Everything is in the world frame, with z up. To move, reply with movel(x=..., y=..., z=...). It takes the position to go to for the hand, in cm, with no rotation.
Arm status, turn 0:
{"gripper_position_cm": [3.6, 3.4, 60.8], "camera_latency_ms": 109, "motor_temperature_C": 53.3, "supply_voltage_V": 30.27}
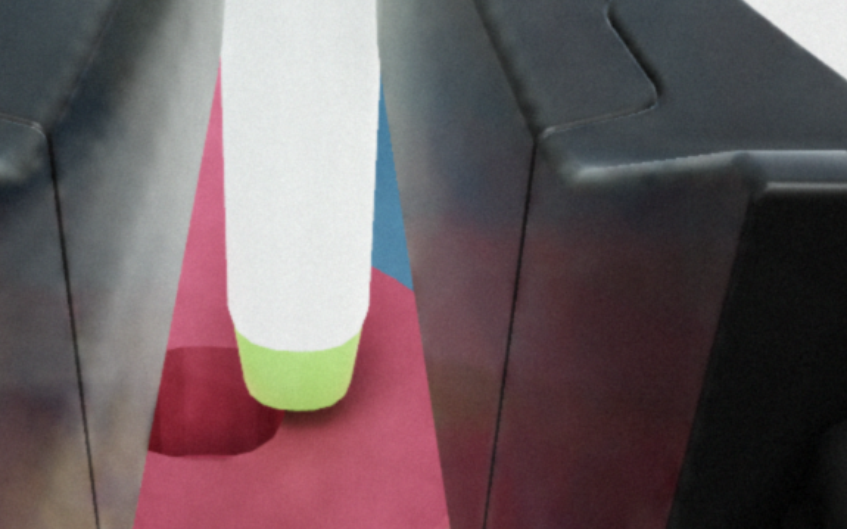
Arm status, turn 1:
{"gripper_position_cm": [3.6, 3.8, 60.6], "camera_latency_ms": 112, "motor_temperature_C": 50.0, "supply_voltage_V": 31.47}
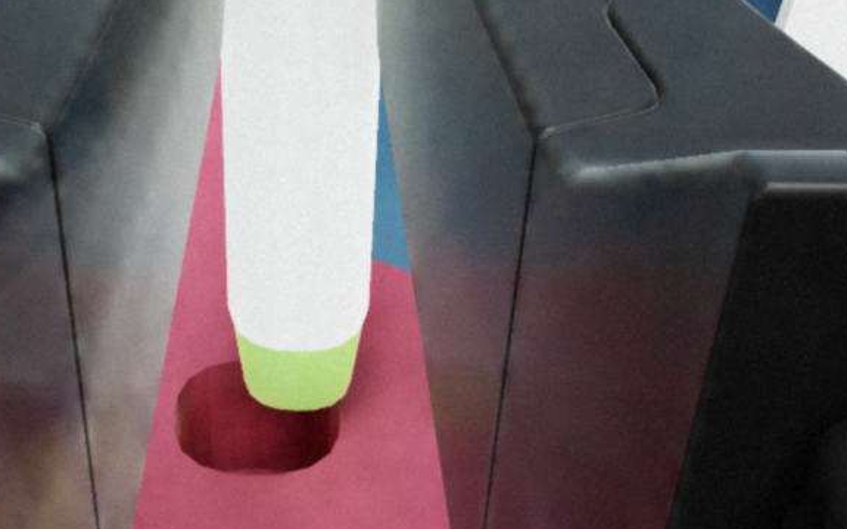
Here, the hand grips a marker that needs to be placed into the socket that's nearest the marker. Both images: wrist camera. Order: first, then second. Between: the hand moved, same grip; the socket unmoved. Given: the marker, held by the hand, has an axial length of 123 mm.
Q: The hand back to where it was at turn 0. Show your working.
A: Now at [3.6, 3.8, 60.6]
Move by [0.0, -0.4, 0.2]
x: 3.6 + 0.0 = 3.6
y: 3.8 - 0.4 = 3.4
z: 60.6 + 0.2 = 60.8
Answer: movel(x=3.6, y=3.4, z=60.8)
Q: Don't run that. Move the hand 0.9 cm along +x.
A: movel(x=4.5, y=3.8, z=60.6)
